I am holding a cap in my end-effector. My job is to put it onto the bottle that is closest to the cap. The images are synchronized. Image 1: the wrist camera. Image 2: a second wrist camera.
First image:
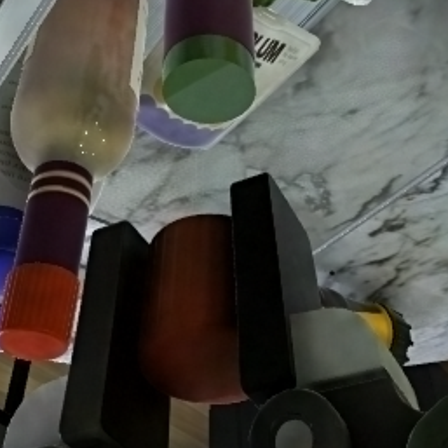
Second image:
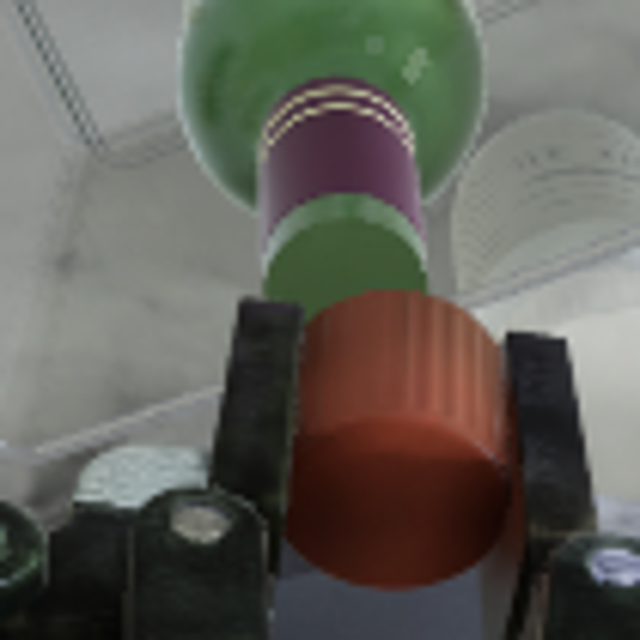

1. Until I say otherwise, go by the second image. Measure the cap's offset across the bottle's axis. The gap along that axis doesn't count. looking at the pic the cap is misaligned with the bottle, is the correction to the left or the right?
to the left
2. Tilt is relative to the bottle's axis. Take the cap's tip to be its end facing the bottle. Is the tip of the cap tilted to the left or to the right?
The tip is tilted to the right.
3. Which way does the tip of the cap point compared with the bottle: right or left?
Right
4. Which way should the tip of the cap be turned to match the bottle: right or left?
Left
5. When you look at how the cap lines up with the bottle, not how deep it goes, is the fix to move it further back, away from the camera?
Yes
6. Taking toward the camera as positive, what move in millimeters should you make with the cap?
-6.5 mm
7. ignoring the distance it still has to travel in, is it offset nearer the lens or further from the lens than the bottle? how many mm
nearer the lens, 6.5 mm
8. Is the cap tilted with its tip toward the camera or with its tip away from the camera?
It's tilted 7° with its tip toward the camera.
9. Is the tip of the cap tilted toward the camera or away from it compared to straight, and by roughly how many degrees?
Toward the camera, 7°
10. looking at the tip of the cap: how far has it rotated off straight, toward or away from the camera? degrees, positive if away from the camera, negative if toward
-7°
